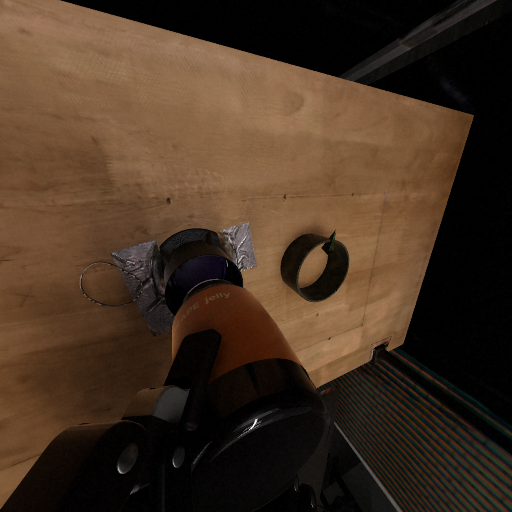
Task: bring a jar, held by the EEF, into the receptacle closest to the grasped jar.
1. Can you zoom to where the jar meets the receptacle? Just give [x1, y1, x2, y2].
[20, 180, 330, 490]
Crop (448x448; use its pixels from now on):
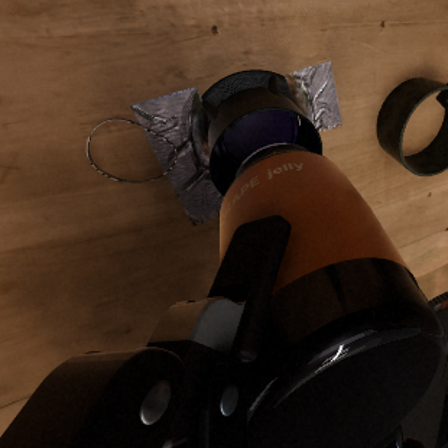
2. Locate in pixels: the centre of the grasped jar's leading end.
[279, 181]
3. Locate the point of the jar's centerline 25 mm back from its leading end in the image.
[287, 206]
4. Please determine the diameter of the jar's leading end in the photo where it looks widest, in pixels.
90
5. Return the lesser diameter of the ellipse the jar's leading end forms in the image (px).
71
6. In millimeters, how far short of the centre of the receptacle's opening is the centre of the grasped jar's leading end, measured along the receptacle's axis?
23.7 mm
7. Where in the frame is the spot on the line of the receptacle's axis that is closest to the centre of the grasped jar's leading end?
[278, 177]
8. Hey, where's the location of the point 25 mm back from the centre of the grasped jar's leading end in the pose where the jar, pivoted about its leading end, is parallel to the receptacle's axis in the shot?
[289, 204]
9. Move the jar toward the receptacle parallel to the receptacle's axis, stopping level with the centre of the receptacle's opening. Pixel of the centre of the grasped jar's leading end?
[272, 164]
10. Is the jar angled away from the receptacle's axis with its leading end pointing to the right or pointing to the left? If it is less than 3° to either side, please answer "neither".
Right
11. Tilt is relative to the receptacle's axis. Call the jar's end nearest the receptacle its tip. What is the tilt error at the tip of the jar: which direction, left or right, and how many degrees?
Right, 4°
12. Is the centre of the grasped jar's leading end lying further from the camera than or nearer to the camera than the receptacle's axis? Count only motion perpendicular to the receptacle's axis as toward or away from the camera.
Further
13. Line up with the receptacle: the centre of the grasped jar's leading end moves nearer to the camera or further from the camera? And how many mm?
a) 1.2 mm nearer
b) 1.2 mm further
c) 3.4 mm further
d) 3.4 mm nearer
d
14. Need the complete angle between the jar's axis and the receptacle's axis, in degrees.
4
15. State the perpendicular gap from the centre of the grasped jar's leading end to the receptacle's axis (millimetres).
3.4
